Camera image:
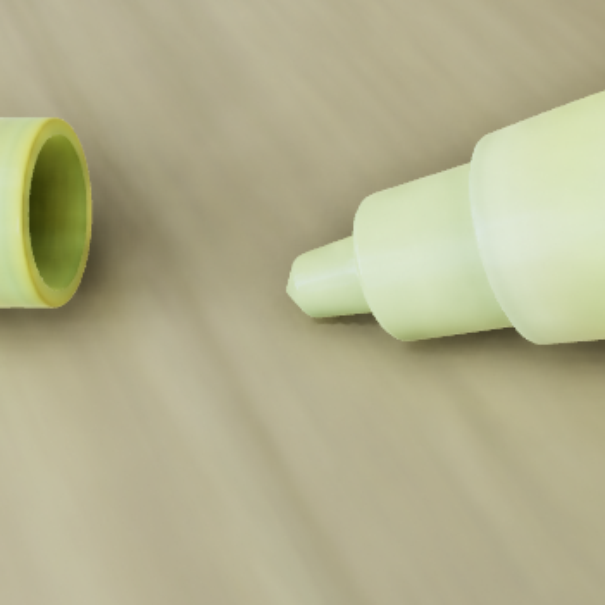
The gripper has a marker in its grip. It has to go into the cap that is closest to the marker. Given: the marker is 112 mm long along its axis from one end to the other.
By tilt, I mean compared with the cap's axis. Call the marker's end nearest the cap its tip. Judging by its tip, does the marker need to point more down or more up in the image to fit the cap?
up
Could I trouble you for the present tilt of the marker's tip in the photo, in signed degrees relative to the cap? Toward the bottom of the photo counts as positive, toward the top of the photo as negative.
+13°
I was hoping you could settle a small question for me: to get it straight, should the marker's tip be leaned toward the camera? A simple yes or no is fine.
Yes
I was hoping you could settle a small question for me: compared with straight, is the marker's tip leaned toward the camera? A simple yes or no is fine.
No
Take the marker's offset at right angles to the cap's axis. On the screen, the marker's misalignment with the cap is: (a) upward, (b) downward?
(b) downward
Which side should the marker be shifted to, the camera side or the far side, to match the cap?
The camera side, 6.0 mm.
